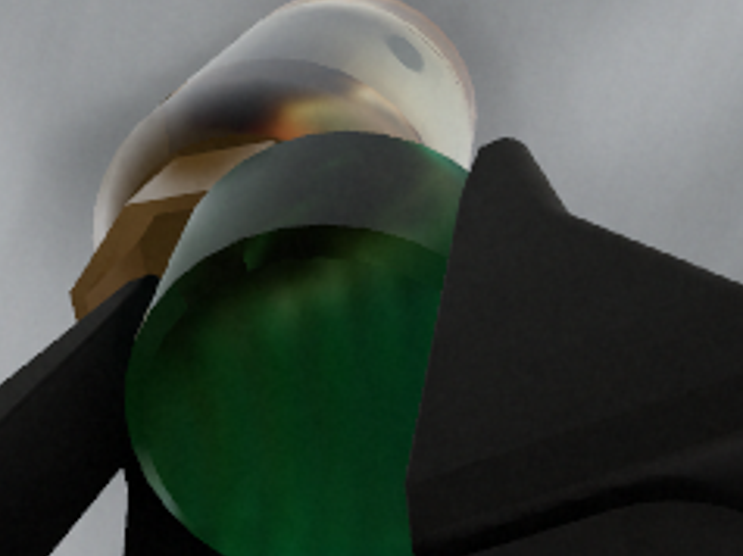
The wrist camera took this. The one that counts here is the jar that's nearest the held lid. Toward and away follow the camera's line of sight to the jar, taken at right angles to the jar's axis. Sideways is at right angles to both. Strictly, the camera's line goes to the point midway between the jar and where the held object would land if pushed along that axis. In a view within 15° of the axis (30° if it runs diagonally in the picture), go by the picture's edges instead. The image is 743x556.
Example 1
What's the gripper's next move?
Tilt the held lid's back end 5.3° to the left and 4.4° toward the viewer, pivoting on its leading end. Shift the held lid 10 mm to the left and 11 mm away from the viewer. Then push it straight on.
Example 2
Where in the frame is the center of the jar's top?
[209, 326]
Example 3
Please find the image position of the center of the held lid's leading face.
[353, 299]
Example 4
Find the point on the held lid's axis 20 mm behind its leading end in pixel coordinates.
[328, 409]
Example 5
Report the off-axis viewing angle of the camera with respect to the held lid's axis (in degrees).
25.3°
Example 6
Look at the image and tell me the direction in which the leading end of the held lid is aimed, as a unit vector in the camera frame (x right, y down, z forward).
[0.12, -0.35, 0.93]
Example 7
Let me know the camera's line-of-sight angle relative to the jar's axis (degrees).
23.1°
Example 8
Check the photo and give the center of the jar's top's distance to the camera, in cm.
15.8 cm
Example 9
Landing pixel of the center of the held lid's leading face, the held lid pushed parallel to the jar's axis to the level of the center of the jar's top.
[360, 283]
